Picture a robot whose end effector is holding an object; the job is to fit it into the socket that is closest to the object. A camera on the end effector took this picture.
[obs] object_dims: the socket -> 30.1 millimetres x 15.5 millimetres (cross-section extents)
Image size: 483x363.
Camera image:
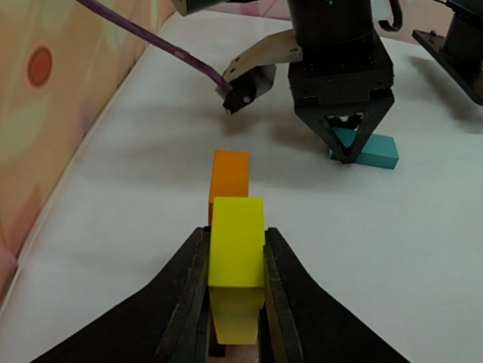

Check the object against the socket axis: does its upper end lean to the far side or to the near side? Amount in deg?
0 degrees
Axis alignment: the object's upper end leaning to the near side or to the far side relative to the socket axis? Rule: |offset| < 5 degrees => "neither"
neither
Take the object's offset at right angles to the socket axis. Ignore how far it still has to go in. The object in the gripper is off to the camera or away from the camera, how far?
Away from the camera, 2.0 mm.
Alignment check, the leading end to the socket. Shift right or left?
Left
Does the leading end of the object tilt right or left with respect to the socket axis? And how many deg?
4 degrees right
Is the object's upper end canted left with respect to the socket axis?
Yes
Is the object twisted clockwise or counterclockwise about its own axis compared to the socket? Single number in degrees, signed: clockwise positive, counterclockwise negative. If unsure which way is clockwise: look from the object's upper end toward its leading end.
-2
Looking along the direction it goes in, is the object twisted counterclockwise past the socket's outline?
Yes.
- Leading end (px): (236, 312)
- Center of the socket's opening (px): (210, 326)
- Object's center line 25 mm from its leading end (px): (236, 288)
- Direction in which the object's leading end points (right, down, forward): [-0.04, 0.81, 0.59]
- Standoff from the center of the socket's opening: 1.94 cm
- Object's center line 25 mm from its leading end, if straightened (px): (241, 289)
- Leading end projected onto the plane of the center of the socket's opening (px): (233, 324)
